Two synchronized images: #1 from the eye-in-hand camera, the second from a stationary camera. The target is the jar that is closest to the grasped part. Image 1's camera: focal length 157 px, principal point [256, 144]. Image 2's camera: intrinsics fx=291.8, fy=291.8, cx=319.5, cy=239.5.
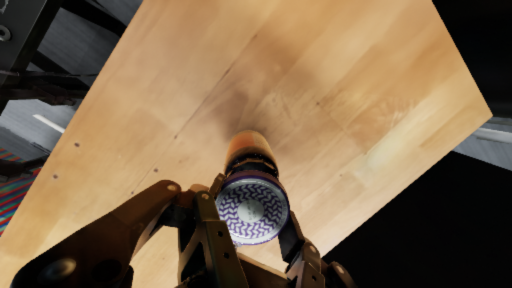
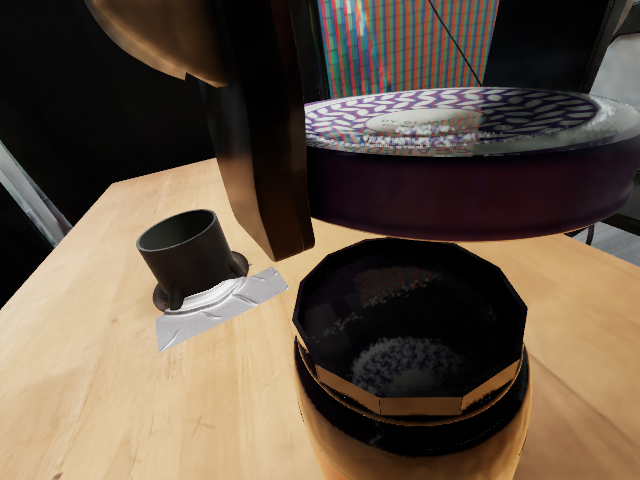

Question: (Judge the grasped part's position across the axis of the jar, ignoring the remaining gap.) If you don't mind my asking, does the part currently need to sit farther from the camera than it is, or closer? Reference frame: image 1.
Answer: farther
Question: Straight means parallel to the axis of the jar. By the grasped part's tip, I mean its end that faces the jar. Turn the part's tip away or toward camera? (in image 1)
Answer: toward
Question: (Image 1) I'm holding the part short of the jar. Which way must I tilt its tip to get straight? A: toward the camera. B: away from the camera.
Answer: A
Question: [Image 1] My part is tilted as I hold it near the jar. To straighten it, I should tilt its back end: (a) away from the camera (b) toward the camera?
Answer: a
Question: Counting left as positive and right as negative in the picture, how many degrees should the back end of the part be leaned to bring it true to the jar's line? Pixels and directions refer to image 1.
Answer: -3°
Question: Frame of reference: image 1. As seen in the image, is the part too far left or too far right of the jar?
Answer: Too far left
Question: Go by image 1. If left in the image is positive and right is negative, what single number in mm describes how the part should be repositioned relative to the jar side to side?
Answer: -4 mm
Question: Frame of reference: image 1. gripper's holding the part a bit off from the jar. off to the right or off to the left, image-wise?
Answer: to the left
